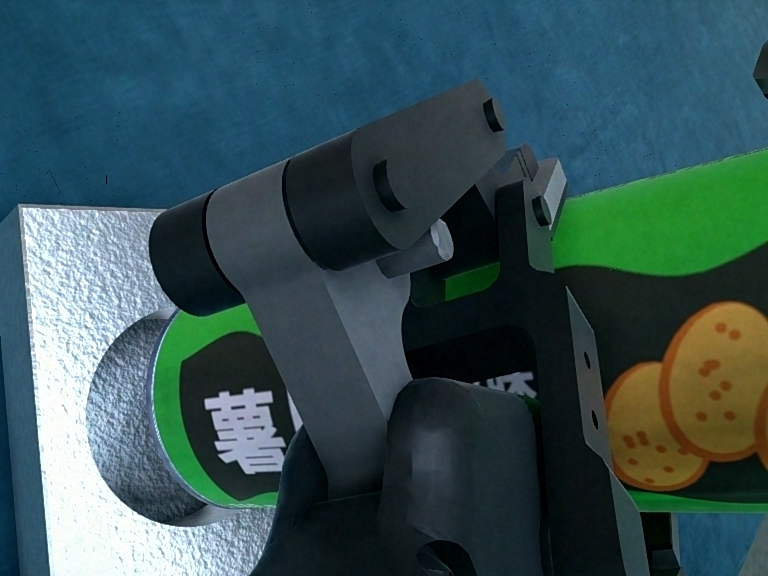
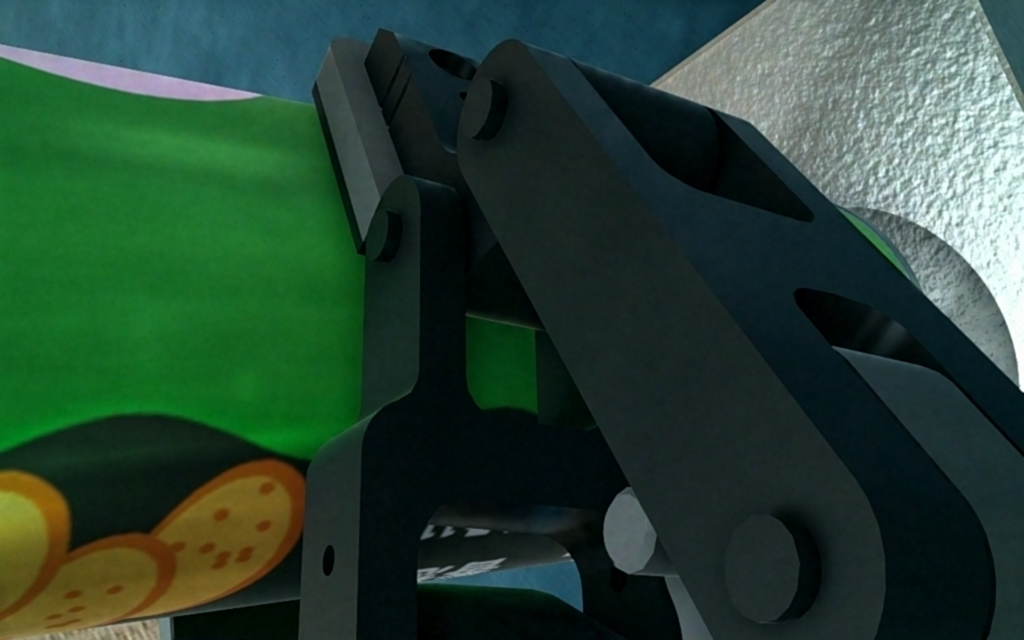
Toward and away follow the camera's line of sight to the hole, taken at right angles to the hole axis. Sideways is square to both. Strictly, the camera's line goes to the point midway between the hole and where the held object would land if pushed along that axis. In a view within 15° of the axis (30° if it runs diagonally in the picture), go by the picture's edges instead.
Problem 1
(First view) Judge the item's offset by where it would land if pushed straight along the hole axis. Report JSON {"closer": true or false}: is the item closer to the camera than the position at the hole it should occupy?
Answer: {"closer": false}
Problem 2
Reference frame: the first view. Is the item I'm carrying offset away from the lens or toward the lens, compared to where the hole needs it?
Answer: It's offset away from the lens.
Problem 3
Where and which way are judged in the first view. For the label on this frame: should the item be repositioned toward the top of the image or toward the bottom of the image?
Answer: Bottom
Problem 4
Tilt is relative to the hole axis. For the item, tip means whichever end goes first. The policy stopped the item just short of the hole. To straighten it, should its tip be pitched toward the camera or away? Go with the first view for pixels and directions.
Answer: Its tip should be pitched away from the camera.
